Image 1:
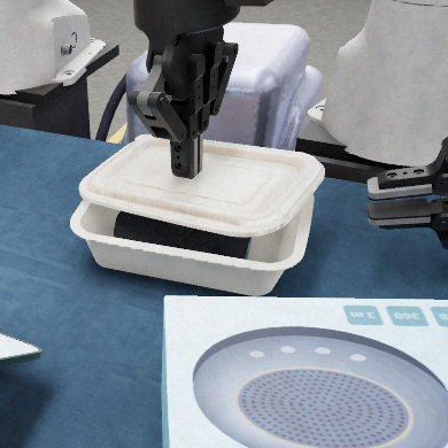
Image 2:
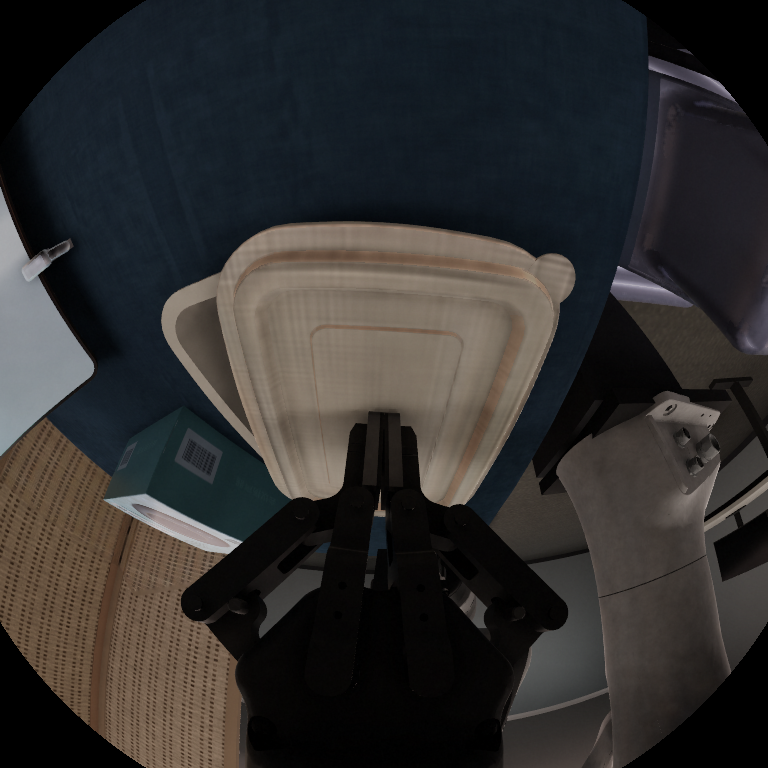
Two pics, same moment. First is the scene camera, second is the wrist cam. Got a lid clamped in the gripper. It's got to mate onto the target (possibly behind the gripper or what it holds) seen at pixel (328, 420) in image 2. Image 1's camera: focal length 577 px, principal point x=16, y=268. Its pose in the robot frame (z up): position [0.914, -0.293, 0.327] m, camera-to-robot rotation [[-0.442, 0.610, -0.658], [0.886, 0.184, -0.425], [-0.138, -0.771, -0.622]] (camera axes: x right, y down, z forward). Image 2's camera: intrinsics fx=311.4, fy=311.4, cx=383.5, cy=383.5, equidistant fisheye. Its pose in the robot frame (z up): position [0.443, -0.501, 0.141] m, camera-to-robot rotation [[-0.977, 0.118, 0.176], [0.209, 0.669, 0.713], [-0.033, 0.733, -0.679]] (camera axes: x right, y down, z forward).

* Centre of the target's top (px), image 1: x=189, y=208
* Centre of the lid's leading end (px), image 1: x=193, y=180
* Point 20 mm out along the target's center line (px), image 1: x=190, y=188
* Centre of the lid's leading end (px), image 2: x=378, y=426
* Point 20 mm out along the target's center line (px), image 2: x=322, y=452
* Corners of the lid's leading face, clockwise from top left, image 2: x=203, y=228, x=580, y=256, x=461, y=511, x=283, y=500
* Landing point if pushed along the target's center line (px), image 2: x=379, y=410
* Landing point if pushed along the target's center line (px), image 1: x=193, y=190
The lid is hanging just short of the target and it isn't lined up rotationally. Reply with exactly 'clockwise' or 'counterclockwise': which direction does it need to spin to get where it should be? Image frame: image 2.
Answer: counterclockwise
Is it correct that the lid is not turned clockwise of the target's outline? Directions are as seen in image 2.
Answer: No
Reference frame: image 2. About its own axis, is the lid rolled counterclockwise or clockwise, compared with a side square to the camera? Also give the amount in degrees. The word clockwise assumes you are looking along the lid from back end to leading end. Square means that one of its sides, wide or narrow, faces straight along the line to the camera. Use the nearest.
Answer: Clockwise, 1°
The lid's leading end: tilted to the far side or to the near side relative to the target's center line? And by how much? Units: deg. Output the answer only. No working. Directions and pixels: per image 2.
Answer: Far side, 5°
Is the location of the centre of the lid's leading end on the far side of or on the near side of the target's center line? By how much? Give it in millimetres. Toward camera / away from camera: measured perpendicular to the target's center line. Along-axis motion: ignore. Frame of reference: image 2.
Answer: Near side, 13.2 mm
